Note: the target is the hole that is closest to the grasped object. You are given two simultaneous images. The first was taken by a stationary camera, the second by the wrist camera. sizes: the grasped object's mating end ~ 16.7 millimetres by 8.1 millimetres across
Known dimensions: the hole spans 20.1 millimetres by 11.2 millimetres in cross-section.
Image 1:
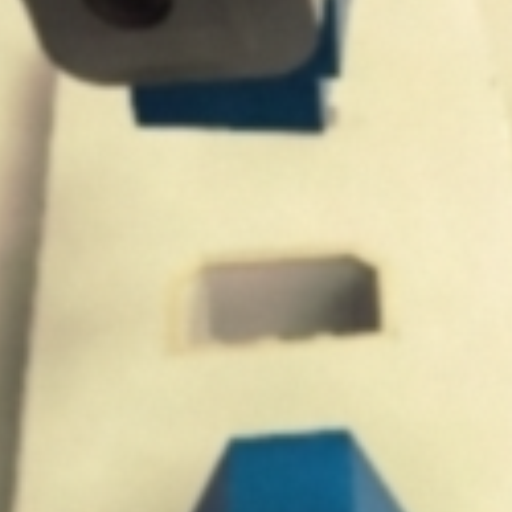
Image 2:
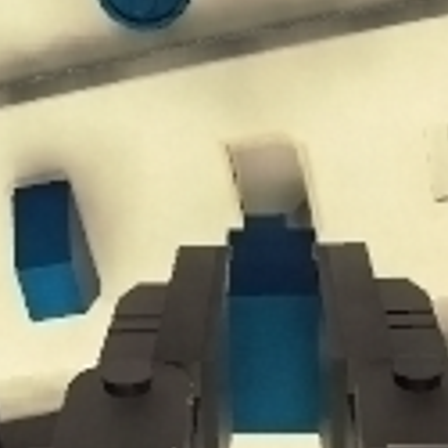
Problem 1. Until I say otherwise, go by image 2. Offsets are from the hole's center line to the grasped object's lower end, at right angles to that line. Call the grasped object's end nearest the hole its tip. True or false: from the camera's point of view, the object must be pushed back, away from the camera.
True

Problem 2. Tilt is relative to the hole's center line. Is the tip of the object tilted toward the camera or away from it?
away

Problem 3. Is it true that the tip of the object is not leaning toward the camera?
Yes

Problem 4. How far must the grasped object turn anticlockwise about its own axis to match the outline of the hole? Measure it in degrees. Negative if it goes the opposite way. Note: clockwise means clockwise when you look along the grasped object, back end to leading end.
10

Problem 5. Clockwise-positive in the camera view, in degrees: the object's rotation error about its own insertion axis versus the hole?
10°

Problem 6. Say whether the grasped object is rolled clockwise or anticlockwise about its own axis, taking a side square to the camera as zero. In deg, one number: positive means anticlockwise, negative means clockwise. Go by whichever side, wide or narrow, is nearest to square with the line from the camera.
0

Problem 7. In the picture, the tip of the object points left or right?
right

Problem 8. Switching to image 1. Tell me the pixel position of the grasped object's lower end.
(235, 100)

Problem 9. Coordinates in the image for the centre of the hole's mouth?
(278, 297)

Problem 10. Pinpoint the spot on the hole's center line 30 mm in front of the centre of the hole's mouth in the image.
(266, 60)

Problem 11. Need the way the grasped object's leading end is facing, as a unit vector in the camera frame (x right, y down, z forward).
[0.01, 0.73, 0.68]

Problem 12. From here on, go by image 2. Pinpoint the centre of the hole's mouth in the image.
(273, 194)

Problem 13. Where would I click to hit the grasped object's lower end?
(272, 266)

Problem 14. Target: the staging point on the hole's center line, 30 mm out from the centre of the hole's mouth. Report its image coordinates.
(290, 291)

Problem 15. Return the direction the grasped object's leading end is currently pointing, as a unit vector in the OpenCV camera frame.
[0.03, -0.42, 0.91]

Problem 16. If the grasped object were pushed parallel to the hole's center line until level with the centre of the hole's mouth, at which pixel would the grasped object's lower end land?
(258, 181)

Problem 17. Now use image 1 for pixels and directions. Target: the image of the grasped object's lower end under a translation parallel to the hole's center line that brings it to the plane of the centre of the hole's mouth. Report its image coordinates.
(250, 312)

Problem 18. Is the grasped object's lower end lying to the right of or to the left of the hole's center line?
Left
